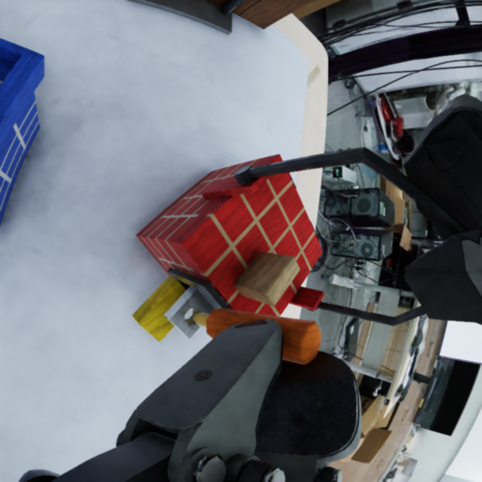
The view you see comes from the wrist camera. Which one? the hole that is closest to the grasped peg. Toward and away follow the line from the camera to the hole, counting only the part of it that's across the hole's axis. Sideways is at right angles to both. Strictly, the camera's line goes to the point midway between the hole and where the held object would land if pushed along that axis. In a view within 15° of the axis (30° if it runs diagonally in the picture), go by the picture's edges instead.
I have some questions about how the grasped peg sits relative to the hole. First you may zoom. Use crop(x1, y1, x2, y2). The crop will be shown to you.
crop(170, 280, 270, 380)
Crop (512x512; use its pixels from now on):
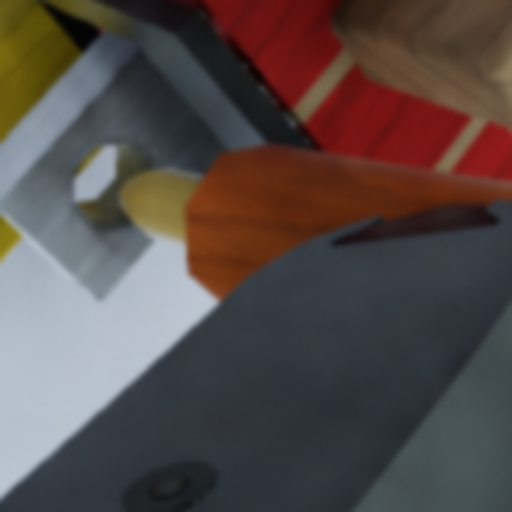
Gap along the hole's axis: 3 mm
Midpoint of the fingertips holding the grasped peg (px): (504, 230)
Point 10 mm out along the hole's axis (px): (171, 221)
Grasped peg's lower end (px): (133, 195)
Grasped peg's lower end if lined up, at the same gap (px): (131, 196)
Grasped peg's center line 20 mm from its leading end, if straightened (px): (263, 273)
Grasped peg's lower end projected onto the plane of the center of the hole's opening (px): (115, 184)
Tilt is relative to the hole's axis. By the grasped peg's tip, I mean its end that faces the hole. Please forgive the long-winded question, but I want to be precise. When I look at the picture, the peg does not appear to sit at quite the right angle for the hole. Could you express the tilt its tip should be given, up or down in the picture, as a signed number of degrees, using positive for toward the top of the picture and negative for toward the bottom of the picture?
+10°
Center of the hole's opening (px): (114, 185)
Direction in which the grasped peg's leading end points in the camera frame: [-0.72, 0.08, 0.69]
